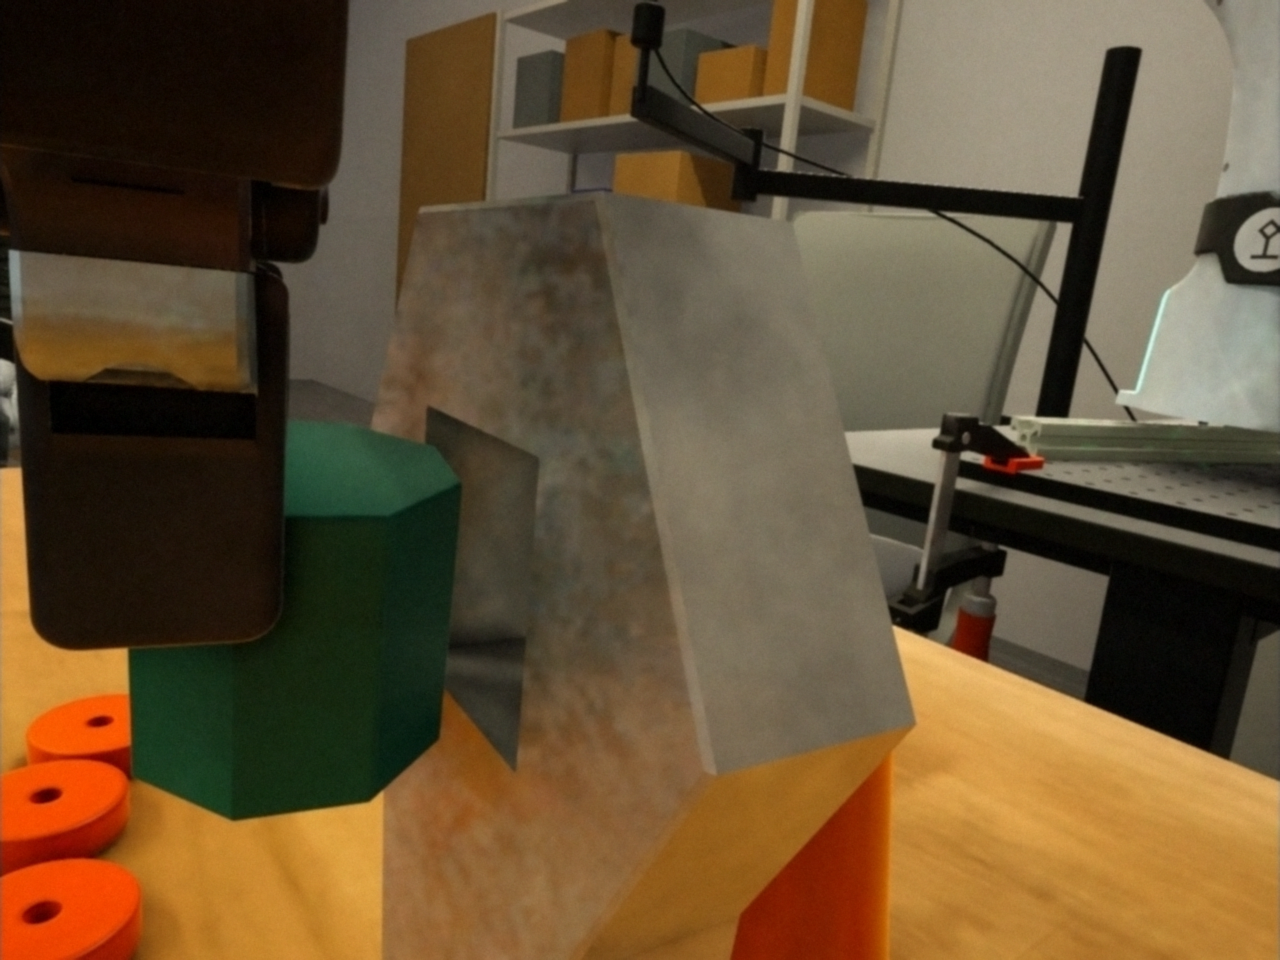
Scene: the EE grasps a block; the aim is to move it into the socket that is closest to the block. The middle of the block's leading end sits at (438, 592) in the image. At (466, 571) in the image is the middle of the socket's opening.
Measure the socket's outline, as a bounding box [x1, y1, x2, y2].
[414, 404, 539, 774]
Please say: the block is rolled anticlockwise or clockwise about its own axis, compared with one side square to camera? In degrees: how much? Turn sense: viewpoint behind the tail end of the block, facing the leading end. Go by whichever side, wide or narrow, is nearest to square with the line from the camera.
27° clockwise
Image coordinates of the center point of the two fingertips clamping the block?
(185, 576)
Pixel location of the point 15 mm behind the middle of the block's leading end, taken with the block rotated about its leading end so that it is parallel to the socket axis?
(327, 603)
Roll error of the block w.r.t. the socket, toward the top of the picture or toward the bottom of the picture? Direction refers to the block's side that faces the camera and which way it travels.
down
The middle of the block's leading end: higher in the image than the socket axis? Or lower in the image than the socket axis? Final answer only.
lower
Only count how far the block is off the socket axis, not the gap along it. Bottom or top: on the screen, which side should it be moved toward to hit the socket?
top
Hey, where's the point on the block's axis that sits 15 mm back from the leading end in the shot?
(325, 598)
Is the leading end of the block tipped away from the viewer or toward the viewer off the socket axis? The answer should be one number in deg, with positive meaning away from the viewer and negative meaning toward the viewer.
-6
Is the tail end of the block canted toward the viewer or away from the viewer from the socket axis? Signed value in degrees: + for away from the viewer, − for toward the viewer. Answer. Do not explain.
6
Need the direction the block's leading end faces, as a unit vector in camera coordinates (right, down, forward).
[0.90, 0.00, 0.44]
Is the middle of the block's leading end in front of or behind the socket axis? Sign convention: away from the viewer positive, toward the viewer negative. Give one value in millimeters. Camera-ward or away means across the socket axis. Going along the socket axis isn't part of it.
1
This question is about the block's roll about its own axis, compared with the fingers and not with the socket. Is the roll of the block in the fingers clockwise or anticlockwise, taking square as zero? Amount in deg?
6° clockwise
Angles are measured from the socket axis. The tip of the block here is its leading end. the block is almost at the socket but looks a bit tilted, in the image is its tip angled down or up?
its tip is angled down.
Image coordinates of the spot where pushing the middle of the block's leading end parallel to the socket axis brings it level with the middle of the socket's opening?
(465, 590)
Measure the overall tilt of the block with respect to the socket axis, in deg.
7
